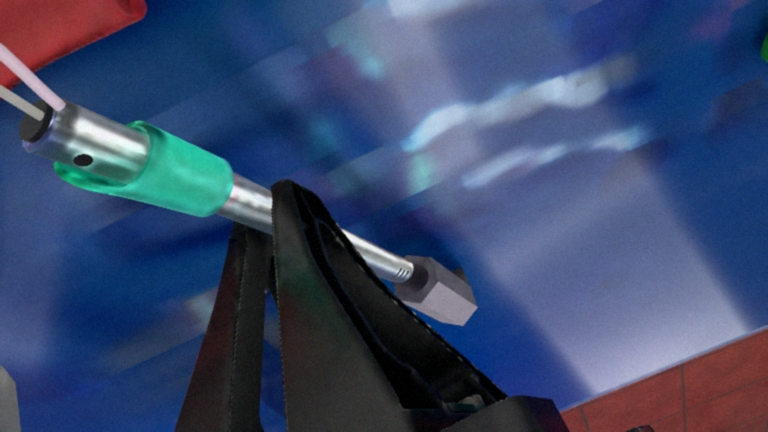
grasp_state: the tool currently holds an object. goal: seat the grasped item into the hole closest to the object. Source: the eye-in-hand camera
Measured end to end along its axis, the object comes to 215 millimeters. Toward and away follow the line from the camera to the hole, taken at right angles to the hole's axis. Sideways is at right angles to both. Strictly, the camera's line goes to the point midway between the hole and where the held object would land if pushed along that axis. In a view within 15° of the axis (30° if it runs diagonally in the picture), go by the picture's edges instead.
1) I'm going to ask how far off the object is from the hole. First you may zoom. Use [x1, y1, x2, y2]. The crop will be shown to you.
[330, 220, 440, 330]
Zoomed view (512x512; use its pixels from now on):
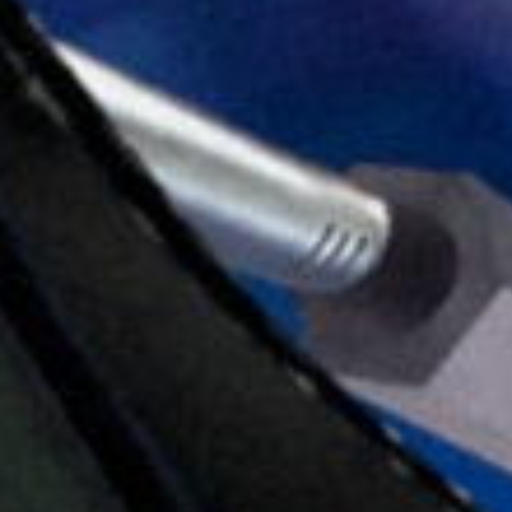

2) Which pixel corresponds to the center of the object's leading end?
(337, 239)

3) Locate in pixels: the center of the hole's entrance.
(389, 272)

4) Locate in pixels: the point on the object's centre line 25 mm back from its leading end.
(177, 172)

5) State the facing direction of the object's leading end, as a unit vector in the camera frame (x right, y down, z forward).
[0.48, 0.27, 0.83]

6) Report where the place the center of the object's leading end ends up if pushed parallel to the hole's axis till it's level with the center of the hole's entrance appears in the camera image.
(375, 262)

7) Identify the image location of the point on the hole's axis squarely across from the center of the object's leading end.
(352, 249)

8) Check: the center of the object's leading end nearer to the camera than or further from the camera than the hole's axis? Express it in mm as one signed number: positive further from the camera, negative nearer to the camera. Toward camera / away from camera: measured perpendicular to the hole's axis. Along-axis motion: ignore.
1.7

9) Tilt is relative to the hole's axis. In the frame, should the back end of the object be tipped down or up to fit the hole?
up

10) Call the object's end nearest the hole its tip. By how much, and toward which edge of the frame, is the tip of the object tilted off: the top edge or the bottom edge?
4° toward the top edge

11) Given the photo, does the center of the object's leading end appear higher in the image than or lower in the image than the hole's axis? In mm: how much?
higher, 0.1 mm
